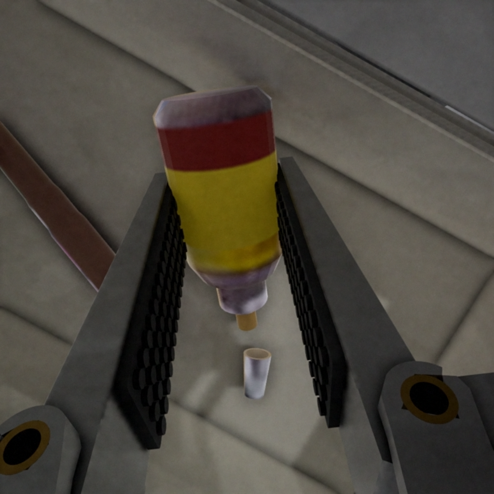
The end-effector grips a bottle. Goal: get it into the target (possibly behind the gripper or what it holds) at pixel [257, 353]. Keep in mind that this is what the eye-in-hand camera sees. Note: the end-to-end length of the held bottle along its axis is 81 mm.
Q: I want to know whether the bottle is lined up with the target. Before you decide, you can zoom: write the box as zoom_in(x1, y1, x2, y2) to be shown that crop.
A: zoom_in(210, 240, 350, 380)
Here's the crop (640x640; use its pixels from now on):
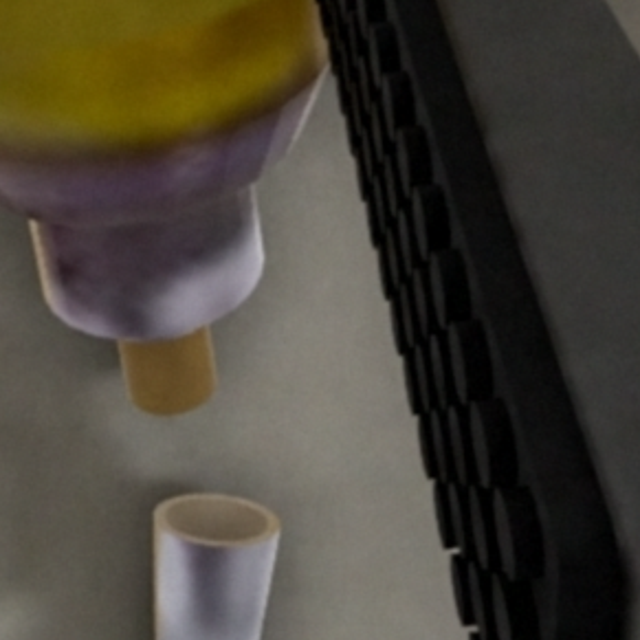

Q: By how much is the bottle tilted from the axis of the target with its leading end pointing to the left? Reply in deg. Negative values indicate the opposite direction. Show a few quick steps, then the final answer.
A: Leading end at [172, 385]
30 mm back along its center line: [120, 67]
If it were straight, that would be at [202, 22]
The difference has a component of 71.8 px to the left
At about 13.01 px/mm, that's 71.8 / 13.01 = 5.5 mm
Its tail end leans asin(5.5 / 30) = 11° that way, so its leading end points to the right
Answer: -11

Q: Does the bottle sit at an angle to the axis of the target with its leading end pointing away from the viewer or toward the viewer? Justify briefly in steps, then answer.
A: If it were straight, the bottle would be seen about 72° from end-on
It's seen about 51° from end-on
Its tail end leans 72 - 51 = 21° toward the viewer, so its leading end points away from the viewer
Answer: Away

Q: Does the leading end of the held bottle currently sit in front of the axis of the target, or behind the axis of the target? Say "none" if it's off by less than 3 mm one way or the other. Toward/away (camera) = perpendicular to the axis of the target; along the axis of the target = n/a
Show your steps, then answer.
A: Leading end at [172, 385], target at [216, 519]
Gap along the axis ≈ 12.0 mm
Pushed straight in, it lands at [160, 525]
Its miss has a component of 10.8 px toward the viewer
Scale that way ≈ 4.86 px/mm
Offset = 10.8 / 4.86 = 2.2 mm
Answer: none

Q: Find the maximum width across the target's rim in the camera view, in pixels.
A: 104 px

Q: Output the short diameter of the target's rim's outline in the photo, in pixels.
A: 41 px

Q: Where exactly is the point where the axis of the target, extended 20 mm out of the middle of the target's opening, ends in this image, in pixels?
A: [236, 288]

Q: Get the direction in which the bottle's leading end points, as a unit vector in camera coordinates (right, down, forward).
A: [0.13, 0.88, 0.46]

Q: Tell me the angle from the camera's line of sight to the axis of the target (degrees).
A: 67°
